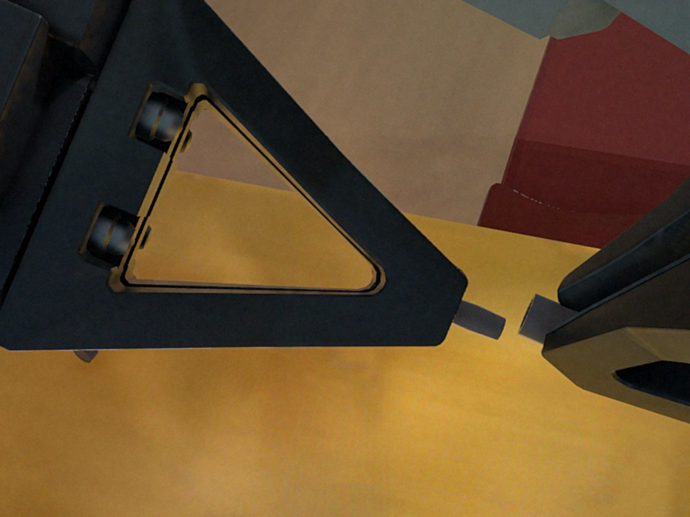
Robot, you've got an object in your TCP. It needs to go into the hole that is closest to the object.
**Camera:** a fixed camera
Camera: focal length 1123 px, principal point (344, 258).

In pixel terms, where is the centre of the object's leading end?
(501, 329)
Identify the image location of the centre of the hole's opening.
(526, 314)
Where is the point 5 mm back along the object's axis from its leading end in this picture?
(477, 319)
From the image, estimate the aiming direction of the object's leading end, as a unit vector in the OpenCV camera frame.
[0.93, 0.37, 0.04]
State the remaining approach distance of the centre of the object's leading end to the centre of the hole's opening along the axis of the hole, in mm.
3.3 mm
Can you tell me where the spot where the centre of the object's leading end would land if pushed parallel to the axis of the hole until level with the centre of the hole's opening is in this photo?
(516, 336)
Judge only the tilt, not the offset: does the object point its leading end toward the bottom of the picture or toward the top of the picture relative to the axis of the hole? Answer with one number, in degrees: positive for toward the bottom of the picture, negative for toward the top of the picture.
-1.7
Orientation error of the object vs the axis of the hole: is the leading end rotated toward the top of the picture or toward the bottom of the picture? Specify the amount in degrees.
Up, 1.7°
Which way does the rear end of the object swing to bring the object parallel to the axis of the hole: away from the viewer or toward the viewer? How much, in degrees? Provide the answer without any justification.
Away, 9.3°
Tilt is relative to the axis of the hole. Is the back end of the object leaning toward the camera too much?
Yes
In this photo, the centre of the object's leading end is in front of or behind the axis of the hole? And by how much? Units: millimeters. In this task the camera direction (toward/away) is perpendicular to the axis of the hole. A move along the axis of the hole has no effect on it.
Hard to tell from this view: somewhere between 5.0 mm in front and 11.0 mm behind. I'd look again from closer, or from another side.
